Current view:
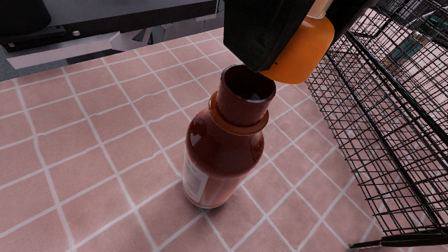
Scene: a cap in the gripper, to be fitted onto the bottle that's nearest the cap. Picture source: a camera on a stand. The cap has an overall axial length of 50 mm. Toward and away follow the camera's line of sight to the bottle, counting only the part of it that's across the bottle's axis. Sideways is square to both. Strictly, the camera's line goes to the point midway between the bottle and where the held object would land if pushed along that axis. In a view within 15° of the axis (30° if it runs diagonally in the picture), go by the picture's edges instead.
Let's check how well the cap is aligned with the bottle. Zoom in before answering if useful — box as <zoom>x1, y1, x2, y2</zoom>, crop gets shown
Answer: <zoom>170, 0, 340, 170</zoom>
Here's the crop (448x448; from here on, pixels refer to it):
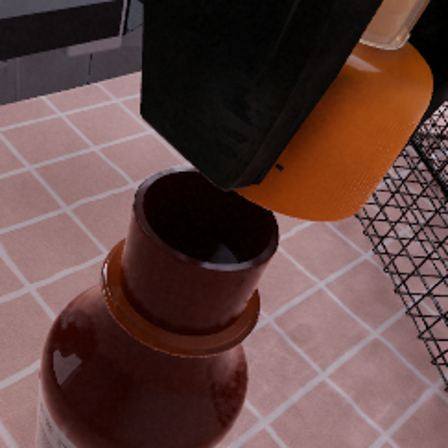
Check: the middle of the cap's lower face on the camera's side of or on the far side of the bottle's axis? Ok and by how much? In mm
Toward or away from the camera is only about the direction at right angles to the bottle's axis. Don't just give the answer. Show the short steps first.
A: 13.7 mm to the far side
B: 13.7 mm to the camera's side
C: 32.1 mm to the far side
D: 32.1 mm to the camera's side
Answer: Lower end at (277, 159), bottle at (208, 214)
Gap along the axis ≈ 5.4 mm
Pushed straight on, it lands at (265, 185)
Its miss has a component of 48.8 px away from the camera
Scale that way ≈ 3.56 px/mm
Offset = 48.8 / 3.56 = 13.7 mm
Answer: A
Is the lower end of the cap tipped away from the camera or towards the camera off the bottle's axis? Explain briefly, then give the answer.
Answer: If it were straight, the cap would be seen about 60° from end-on
It's seen about 64° from end-on
Its back end leans 64 - 60 = 4° away from the camera, so its lower end points towards the camera
Answer: Towards
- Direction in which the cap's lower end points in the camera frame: [-0.27, 0.59, 0.76]
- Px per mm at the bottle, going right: 6.1
